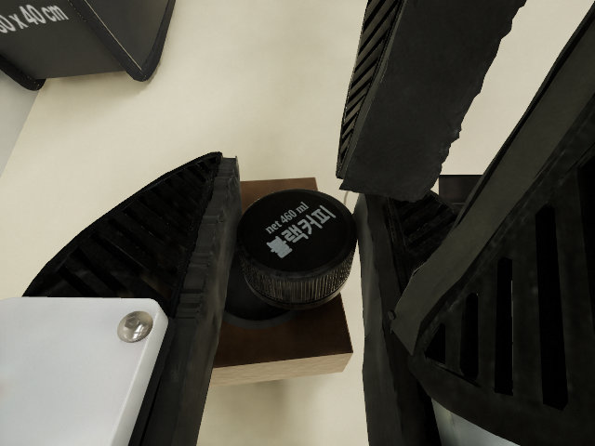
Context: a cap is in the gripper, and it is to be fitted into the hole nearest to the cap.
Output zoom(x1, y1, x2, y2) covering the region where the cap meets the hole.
zoom(190, 130, 480, 420)
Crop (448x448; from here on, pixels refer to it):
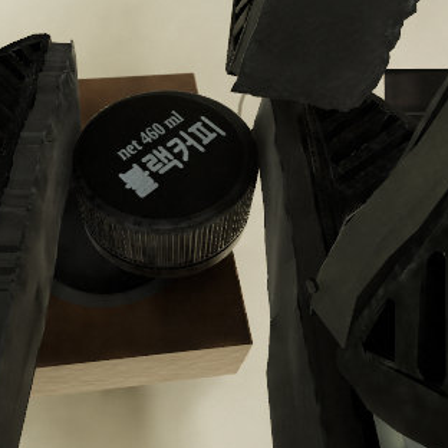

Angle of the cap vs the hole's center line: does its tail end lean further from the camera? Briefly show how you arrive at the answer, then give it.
Leading end at (166, 203)
10 mm back along its center line: (166, 176)
If it were straight, that would be at (167, 179)
The difference has a component of 2.7 px further from the camera
At about 3.69 px/mm, that's 2.7 / 3.69 = 0.7 mm
Its tail end leans asin(0.7 / 10) = 4° that way, so its leading end points nearer to the camera
Answer: Yes

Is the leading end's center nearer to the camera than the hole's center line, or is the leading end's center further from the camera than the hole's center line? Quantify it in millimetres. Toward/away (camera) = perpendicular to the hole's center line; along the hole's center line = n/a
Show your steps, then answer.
Leading end at (166, 203), hole at (111, 215)
Gap along the axis ≈ 7.2 mm
Pushed straight in, it lands at (165, 218)
Its miss has a component of 4.5 px nearer to the camera
Scale that way ≈ 3.48 px/mm
Offset = 4.5 / 3.48 = 1.3 mm
Answer: Nearer, 1.3 mm
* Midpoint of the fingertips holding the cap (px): (167, 82)
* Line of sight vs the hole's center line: 30 deg
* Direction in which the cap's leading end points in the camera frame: [-0.01, 0.68, 0.73]
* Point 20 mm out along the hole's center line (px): (106, 169)
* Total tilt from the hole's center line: 4 deg
